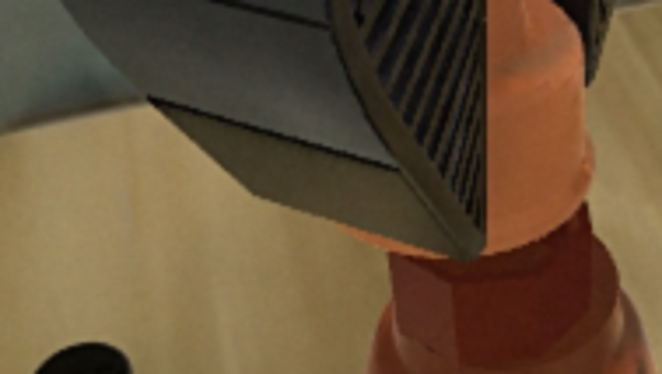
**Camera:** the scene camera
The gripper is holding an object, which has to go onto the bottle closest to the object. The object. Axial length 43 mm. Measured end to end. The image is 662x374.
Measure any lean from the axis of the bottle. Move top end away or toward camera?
toward
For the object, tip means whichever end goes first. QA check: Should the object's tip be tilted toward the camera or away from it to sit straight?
The tip should be tilted 6° away from the camera.
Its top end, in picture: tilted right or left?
right
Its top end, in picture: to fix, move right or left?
left
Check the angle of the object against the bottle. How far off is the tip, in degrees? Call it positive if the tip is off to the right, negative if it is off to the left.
-3°
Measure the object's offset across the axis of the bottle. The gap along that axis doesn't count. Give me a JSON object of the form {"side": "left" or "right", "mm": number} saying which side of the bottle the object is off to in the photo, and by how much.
{"side": "left", "mm": 3.6}
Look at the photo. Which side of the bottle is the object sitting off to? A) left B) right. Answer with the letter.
A
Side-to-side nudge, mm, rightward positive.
3.6 mm
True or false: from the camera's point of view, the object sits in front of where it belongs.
False
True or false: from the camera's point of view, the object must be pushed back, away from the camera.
False
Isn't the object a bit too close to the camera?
No
